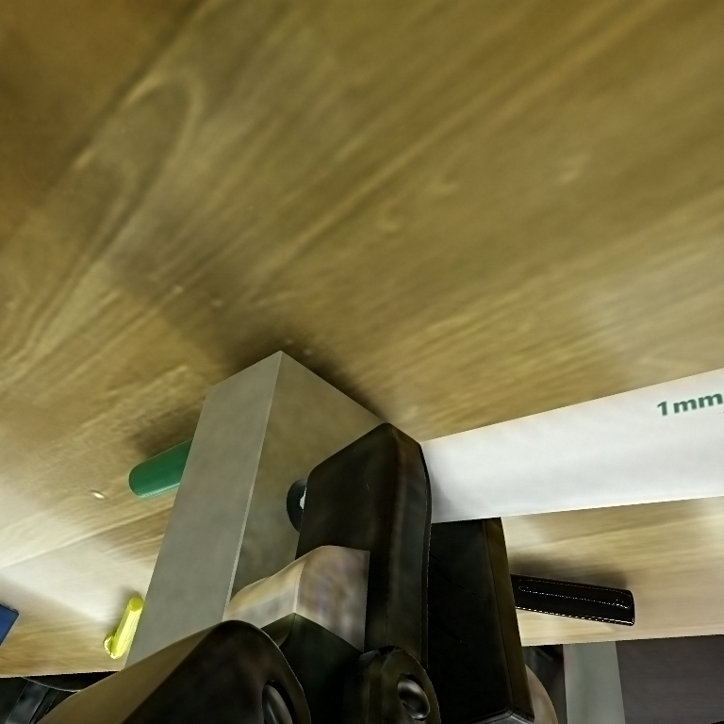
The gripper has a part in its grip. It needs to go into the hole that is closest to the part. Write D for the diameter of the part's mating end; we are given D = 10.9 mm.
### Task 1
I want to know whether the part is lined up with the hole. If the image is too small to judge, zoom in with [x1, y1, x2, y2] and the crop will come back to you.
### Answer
[240, 440, 350, 550]
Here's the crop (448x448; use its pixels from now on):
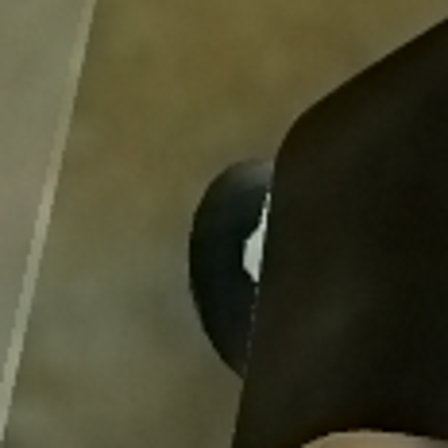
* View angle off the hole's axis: 45.8 deg
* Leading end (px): (255, 258)
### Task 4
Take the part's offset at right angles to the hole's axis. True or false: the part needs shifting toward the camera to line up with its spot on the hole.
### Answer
False
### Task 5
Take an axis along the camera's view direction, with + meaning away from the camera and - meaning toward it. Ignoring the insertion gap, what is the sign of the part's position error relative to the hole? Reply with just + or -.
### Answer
-
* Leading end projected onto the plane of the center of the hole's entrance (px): (225, 267)
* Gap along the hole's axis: 2.4 mm
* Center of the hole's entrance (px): (276, 274)
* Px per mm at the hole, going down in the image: 17.9
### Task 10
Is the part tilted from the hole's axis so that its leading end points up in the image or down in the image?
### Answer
Up
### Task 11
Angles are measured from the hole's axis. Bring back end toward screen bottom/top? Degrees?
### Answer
Toward screen top, 3.8°
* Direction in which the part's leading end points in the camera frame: [-0.67, 0.28, 0.69]
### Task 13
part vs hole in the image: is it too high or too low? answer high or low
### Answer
high
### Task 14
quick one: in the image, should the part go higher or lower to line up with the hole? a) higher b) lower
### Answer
b
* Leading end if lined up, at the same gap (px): (306, 265)
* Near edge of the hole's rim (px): (192, 298)
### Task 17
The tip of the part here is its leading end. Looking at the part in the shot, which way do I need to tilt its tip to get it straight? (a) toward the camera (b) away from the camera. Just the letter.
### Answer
a
